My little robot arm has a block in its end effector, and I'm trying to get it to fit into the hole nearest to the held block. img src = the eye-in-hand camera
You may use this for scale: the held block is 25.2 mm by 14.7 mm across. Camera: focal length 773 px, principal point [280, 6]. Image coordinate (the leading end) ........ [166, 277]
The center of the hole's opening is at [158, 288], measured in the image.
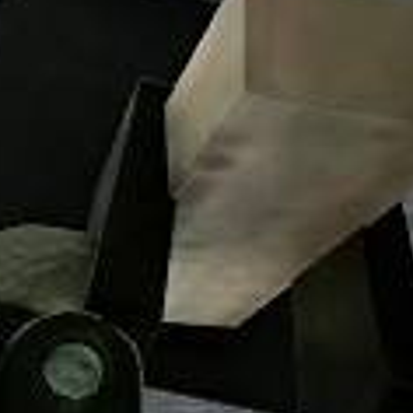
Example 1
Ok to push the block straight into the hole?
Not yet. Twist the block 8.6° clockwise, as seen from its rear end. Then guide it straight in.
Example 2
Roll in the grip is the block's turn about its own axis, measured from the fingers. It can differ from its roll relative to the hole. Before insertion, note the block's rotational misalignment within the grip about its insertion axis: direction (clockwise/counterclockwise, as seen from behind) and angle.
Counterclockwise, 8.5°
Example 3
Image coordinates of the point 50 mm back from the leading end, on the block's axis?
[273, 154]
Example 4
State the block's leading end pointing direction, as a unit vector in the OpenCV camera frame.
[-0.37, 0.56, 0.74]
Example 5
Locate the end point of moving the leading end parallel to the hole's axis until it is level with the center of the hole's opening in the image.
[158, 285]
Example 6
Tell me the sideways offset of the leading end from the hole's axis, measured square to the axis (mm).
0.5 mm
